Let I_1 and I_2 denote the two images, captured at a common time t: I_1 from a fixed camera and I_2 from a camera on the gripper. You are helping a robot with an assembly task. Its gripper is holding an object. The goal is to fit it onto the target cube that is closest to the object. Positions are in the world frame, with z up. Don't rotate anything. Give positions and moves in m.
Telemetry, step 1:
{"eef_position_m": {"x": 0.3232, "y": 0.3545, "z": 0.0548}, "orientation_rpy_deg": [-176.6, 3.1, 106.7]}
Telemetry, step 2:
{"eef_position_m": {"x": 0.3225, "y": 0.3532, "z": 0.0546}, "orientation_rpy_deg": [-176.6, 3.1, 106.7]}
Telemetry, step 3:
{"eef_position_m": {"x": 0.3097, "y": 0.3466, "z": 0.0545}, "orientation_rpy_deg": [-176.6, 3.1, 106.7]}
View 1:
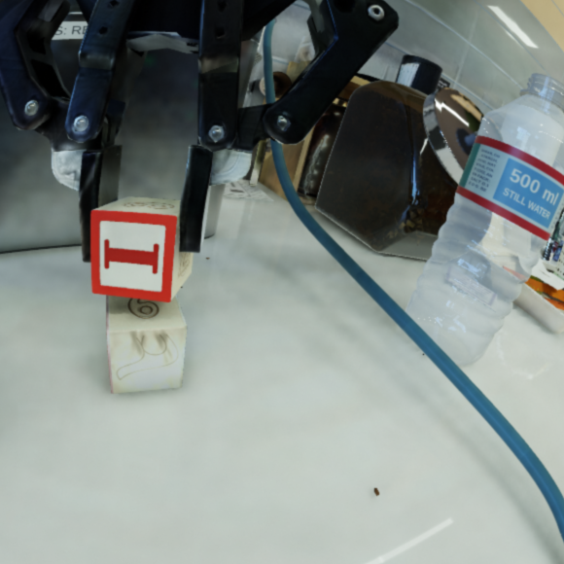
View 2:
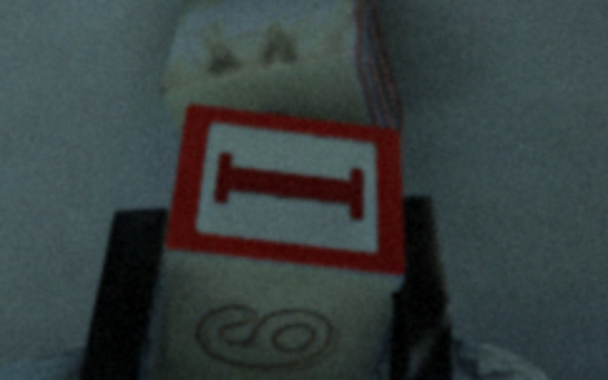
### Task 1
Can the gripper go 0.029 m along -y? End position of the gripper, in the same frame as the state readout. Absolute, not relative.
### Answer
{"x": 0.3097, "y": 0.3176, "z": 0.0545}

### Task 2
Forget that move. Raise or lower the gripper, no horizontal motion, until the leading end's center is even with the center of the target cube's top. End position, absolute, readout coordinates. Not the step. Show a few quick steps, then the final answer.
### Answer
Now at {"x": 0.3097, "y": 0.3466, "z": 0.0545}
Move by {"x": 0.0000, "y": 0.0000, "z": -0.0110}
x: 0.3097 + 0.0000 = 0.3097
y: 0.3466 + 0.0000 = 0.3466
z: 0.0545 - 0.0110 = 0.0435
Final answer: {"x": 0.3097, "y": 0.3466, "z": 0.0435}
